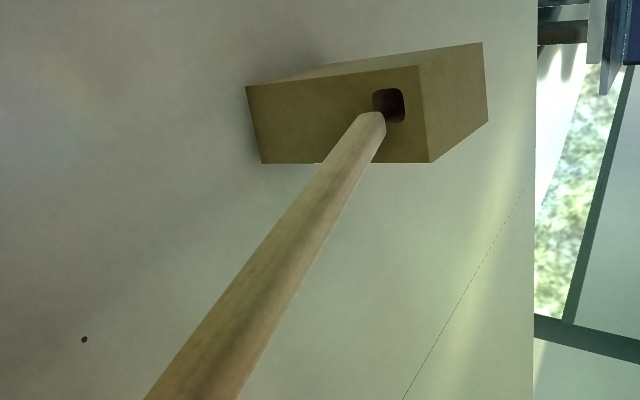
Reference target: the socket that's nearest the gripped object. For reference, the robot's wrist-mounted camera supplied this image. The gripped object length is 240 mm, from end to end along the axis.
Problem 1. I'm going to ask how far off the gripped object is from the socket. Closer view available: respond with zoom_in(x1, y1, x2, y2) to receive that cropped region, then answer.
zoom_in(290, 30, 420, 160)
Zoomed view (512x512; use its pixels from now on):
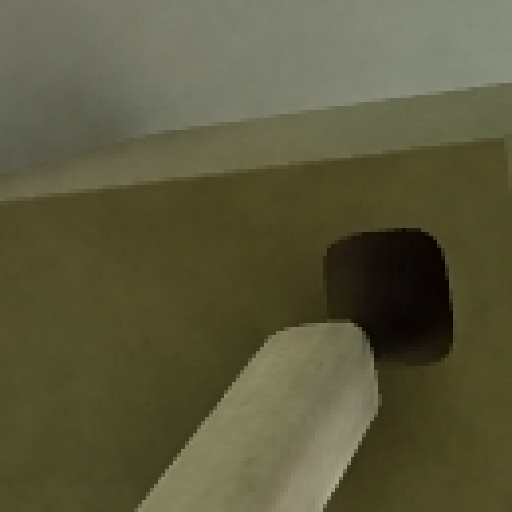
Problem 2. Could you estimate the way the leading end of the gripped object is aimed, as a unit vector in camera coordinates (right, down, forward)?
[0.29, -0.43, 0.86]
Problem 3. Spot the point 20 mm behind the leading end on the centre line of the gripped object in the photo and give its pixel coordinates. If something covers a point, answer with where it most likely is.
x=258, y=473
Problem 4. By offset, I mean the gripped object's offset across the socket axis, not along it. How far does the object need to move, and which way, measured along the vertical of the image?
2.7 mm toward the top
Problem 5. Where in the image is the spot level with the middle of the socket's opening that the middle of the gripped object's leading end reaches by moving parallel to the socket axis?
x=348, y=362
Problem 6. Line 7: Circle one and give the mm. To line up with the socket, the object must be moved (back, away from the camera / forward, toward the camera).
Forward, toward the camera, 5.0 mm
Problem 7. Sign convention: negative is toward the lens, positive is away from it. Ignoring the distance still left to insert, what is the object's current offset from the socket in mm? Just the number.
5.0
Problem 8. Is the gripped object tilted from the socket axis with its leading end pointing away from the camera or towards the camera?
Away
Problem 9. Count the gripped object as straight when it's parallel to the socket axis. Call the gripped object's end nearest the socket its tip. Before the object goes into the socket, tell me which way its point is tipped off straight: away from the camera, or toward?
Away
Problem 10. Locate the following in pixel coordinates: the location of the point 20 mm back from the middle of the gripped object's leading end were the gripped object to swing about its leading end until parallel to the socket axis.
x=167, y=450
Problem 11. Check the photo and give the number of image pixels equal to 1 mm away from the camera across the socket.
12.7
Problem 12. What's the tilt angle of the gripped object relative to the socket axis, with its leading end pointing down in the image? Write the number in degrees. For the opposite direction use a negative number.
-10
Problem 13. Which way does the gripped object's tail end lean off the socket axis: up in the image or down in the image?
Down
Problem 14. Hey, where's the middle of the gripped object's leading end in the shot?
x=323, y=374
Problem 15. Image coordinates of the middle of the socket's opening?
x=387, y=300
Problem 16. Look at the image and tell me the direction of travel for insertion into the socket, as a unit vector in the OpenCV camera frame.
[0.56, -0.35, 0.75]
